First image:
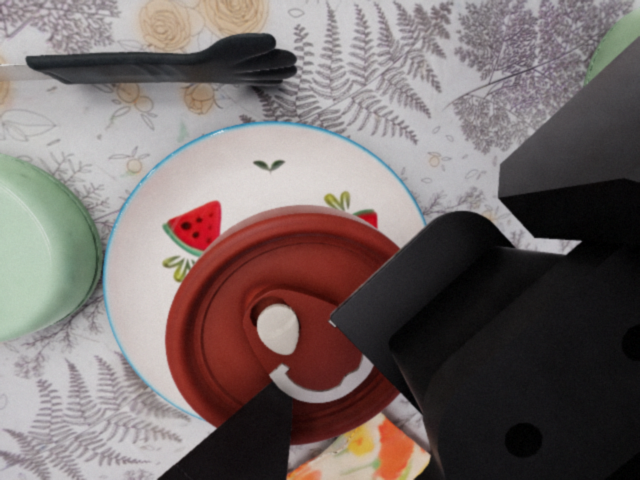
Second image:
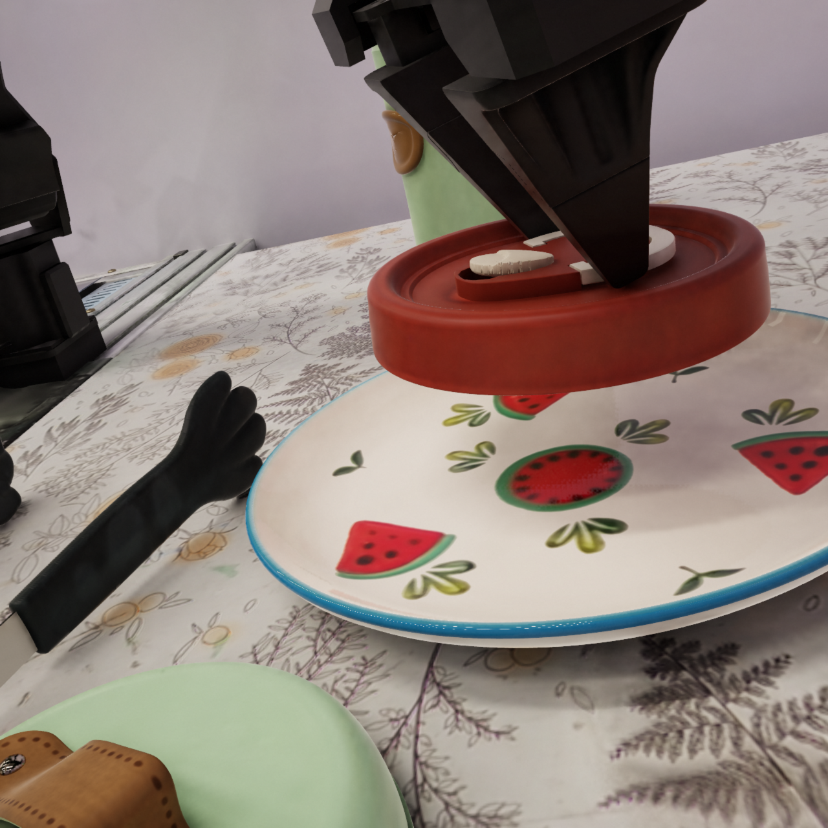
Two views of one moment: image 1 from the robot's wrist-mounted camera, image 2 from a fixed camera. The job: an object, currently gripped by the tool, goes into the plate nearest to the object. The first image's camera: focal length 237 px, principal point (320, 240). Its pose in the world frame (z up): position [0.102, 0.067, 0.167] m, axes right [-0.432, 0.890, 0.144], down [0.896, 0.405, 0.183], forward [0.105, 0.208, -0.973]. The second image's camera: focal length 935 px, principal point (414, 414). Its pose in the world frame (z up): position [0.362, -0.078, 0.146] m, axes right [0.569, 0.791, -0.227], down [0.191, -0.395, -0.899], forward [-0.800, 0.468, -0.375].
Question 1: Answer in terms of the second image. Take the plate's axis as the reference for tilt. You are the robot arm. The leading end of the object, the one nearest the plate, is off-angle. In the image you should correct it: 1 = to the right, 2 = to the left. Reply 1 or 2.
1
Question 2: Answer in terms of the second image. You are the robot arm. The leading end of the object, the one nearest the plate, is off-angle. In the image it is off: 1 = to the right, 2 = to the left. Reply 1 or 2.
2
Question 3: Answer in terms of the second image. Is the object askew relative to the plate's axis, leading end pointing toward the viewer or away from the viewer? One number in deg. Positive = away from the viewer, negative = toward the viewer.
1
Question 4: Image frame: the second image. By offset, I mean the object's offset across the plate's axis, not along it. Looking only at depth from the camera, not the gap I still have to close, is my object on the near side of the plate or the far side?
It's on the far side.
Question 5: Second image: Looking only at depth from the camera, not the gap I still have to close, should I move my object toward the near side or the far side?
Toward the near side.
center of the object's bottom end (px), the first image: (304, 319)
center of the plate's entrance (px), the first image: (285, 295)
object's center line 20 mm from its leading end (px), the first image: (308, 346)
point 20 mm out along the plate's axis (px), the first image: (285, 310)
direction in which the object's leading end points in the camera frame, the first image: [-0.16, -0.25, 0.96]
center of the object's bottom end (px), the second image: (563, 316)
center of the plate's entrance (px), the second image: (568, 420)
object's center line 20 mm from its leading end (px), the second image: (557, 252)
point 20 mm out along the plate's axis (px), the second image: (557, 360)
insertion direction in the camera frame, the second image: [0.23, 0.90, 0.38]
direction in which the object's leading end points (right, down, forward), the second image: [0.16, 0.90, 0.40]
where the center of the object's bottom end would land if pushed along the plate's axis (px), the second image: (580, 407)
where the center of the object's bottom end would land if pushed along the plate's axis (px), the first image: (300, 295)
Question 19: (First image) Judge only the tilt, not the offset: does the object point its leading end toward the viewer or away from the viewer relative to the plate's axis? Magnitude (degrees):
toward, 4°
